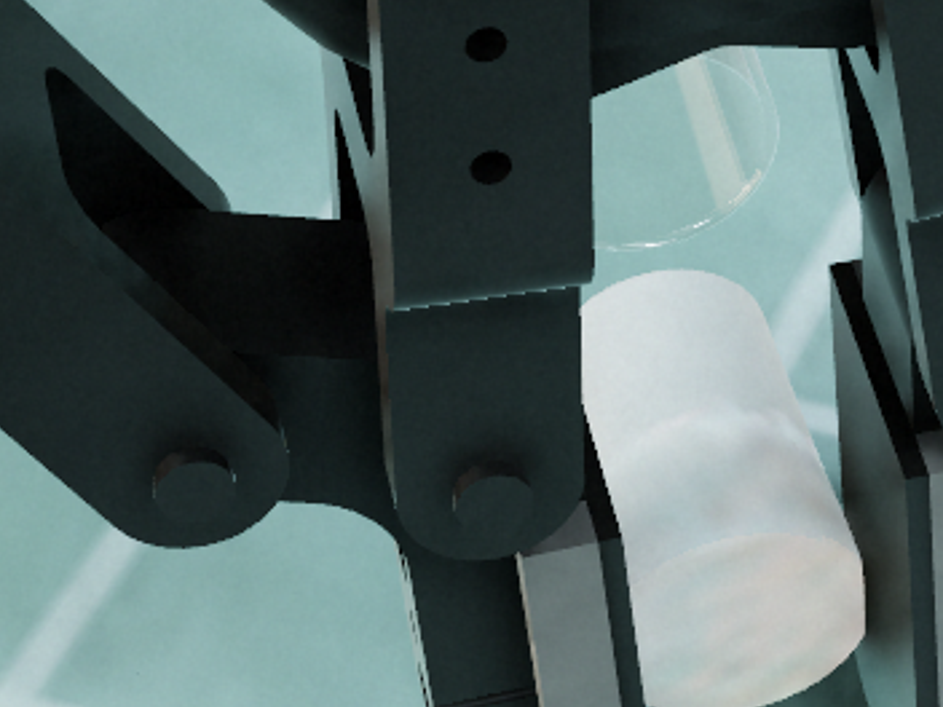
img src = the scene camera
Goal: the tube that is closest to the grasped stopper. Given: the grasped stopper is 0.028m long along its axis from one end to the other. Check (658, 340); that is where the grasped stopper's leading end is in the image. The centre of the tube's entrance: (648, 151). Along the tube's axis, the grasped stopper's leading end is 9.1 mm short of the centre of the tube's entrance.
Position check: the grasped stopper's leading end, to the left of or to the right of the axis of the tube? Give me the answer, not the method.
Left

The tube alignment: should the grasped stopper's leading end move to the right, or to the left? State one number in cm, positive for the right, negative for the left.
0.36

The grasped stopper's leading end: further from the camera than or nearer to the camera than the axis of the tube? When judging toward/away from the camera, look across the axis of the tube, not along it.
Further

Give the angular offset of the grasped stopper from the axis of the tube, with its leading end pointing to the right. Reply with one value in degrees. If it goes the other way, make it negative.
2

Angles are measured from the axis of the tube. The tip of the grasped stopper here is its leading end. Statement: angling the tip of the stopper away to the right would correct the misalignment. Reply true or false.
false

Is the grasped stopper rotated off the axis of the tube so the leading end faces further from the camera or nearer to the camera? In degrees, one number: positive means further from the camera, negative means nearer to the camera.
-4

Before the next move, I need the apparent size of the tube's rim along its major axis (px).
246

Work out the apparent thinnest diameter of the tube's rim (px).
181

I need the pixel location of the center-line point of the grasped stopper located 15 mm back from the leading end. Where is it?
(700, 491)

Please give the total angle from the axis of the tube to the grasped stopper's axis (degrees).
4
